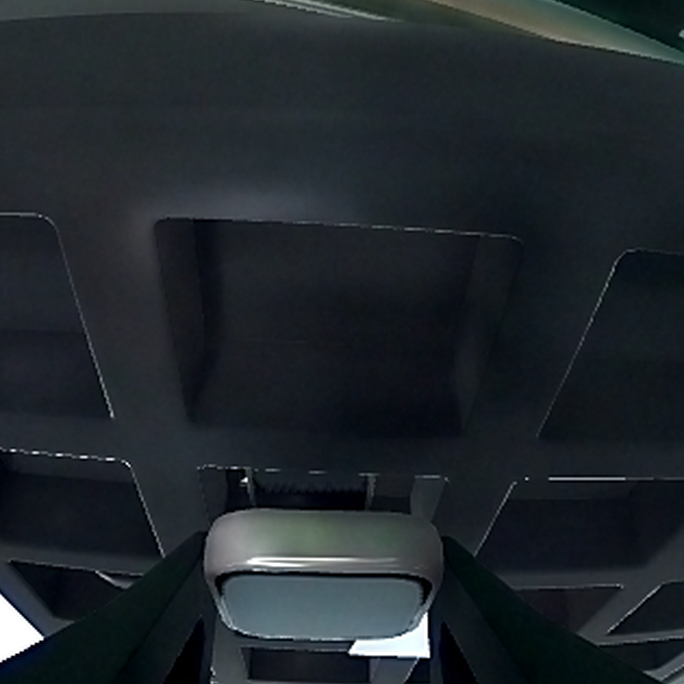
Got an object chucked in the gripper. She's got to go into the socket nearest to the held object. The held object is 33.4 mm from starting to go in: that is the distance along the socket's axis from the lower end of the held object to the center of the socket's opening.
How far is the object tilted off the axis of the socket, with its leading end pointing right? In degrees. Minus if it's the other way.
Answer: -1

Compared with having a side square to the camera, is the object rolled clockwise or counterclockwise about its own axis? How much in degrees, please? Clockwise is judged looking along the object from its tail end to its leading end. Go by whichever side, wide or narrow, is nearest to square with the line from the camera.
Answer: 0 deg

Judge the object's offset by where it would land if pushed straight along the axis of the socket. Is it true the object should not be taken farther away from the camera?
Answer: Yes

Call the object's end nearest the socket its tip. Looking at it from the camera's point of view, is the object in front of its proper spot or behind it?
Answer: behind

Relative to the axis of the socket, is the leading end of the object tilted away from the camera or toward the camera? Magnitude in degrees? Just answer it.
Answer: 3 deg toward

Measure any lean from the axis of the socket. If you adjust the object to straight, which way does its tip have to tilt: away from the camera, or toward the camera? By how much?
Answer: Away from the camera, 3 degrees

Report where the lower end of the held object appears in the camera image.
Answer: (323, 550)

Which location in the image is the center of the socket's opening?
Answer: (332, 349)

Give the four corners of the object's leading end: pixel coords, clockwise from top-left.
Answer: (215, 498), (435, 503), (404, 586), (239, 582)

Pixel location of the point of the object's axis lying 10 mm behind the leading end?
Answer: (322, 605)

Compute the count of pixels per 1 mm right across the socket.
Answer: 5.4

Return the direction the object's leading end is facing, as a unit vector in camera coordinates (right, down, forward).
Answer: [0.02, -0.79, 0.61]

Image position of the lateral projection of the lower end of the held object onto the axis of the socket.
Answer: (327, 511)

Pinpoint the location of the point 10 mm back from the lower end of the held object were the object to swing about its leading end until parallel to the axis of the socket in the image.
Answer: (321, 603)

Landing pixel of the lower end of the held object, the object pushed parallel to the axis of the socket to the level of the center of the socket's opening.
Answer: (328, 397)
